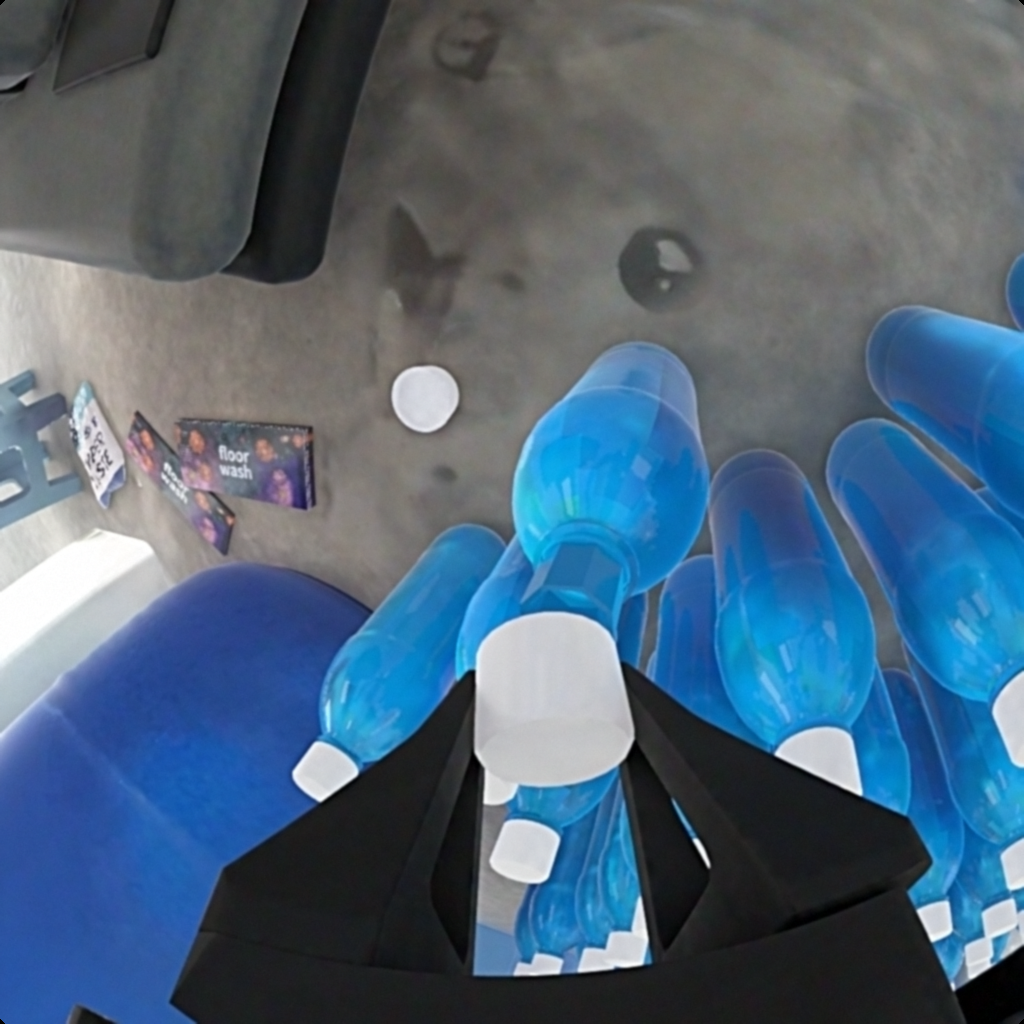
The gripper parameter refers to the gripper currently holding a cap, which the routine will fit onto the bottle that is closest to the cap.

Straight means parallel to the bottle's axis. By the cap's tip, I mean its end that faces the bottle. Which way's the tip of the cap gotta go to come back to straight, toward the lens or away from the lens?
Away
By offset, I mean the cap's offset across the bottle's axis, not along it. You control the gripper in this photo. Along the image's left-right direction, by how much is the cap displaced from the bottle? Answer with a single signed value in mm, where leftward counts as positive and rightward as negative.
+1.3 mm
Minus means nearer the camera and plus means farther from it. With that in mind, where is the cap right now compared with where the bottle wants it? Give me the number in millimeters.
-3.5 mm
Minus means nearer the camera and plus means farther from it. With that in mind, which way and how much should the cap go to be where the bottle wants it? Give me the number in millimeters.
+3.5 mm
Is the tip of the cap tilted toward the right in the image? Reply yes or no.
no
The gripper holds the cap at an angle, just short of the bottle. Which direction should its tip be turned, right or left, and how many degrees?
Right, 20 degrees
